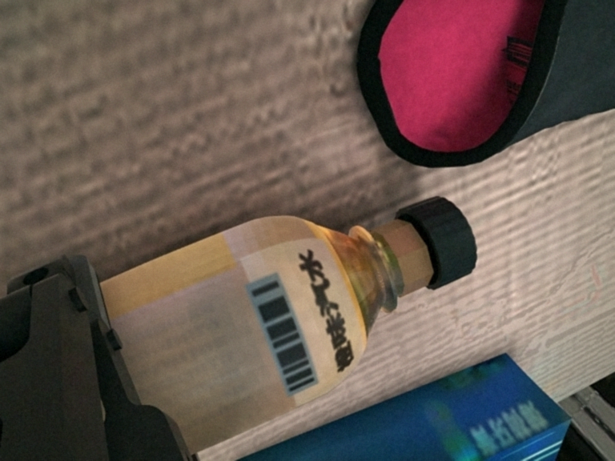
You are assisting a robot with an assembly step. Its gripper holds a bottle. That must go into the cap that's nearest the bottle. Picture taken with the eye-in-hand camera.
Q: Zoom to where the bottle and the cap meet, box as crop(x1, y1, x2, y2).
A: crop(150, 60, 470, 380)
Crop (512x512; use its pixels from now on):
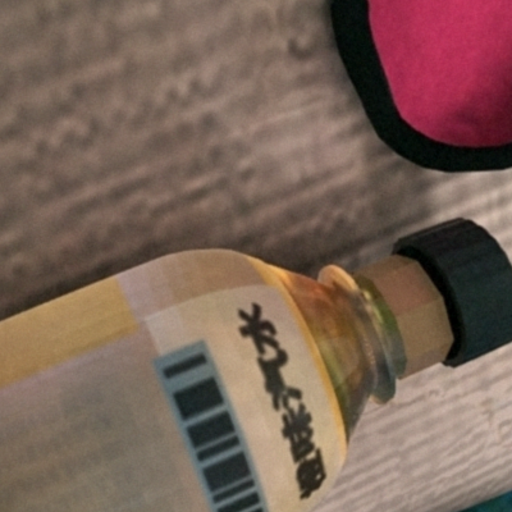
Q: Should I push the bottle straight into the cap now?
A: No. Shift the bottle 2.4 mm toward the camera. Then slide it straight in.
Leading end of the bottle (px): (419,306)
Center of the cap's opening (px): (426,302)
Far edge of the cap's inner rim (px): (405,310)
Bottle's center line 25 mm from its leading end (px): (322,348)
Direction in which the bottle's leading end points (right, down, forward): [0.91, -0.36, 0.21]
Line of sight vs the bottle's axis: 67°
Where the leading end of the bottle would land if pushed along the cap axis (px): (422,305)
